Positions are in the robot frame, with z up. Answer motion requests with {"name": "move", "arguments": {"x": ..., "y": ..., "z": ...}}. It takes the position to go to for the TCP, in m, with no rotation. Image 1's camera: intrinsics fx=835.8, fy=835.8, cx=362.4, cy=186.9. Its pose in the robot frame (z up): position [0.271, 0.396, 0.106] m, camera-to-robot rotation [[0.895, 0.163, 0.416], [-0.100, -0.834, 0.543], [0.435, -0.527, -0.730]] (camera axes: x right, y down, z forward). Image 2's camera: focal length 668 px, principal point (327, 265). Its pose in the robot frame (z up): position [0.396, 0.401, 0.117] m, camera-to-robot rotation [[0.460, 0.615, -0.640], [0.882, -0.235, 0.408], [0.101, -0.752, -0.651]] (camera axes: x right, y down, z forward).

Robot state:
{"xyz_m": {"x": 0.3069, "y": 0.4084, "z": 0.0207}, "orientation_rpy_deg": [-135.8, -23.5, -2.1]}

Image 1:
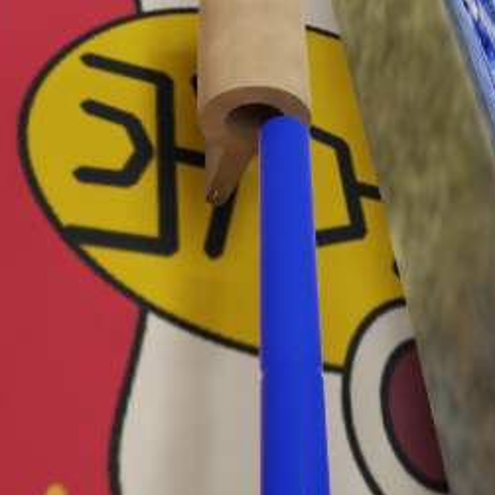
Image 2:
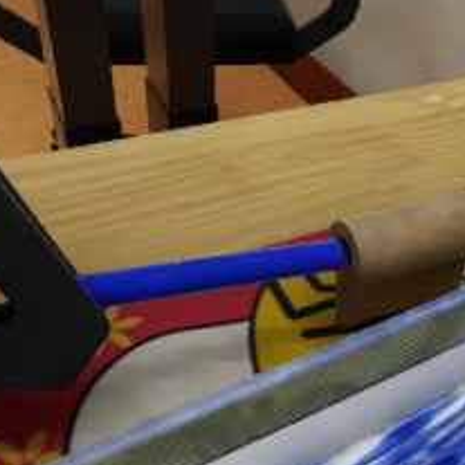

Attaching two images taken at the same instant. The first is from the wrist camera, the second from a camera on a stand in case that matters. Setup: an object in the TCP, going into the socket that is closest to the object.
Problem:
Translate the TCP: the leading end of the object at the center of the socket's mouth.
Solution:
{"name": "move", "arguments": {"x": 0.3043, "y": 0.4117, "z": 0.0177}}
